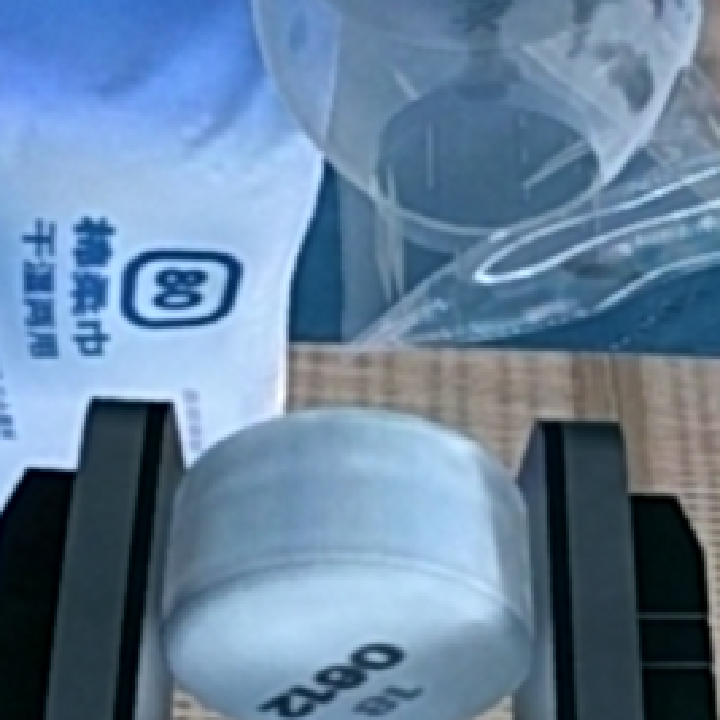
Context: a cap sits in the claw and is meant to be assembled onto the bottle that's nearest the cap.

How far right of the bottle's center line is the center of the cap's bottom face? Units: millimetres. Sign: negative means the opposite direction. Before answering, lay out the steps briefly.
Leading end at [349, 508], bottle at [491, 272]
Gap along the axis ≈ 33.5 mm
Pushed straight on, it lands at [355, 213]
Its miss has a component of 135.3 px left
Scale that way ≈ 9.66 px/mm
Offset = 135.3 / 9.66 = 14.0 mm
So: -14.0

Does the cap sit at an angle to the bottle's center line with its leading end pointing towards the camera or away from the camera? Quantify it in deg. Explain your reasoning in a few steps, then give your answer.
If it were straight, the cap would be seen about 62° from end-on
It's seen about 56° from end-on
Its tail end leans 62 - 56 = 6° towards the camera, so its leading end points away from the camera
So: Away, 6°

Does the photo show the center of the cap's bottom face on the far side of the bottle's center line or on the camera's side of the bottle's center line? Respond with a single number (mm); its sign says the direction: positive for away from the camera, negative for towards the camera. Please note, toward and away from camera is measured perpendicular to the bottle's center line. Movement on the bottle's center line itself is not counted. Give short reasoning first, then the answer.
Leading end at [349, 508], bottle at [491, 272]
Gap along the axis ≈ 33.5 mm
Pushed straight on, it lands at [355, 213]
Its miss has a component of 61.7 px towards the camera
Scale that way ≈ 6.04 px/mm
Offset = 61.7 / 6.04 = 10.2 mm
So: -10.2

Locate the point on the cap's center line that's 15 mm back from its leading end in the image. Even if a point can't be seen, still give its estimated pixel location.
[345, 661]

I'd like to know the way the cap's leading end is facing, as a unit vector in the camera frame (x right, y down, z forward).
[-0.03, -0.80, 0.60]

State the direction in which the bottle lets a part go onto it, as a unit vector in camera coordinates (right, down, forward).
[-0.03, -0.86, 0.51]

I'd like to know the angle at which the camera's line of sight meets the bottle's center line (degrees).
52°

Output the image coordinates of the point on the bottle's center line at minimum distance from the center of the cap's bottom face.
[505, 556]

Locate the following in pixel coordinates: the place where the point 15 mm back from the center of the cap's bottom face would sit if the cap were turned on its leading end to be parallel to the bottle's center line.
[347, 669]
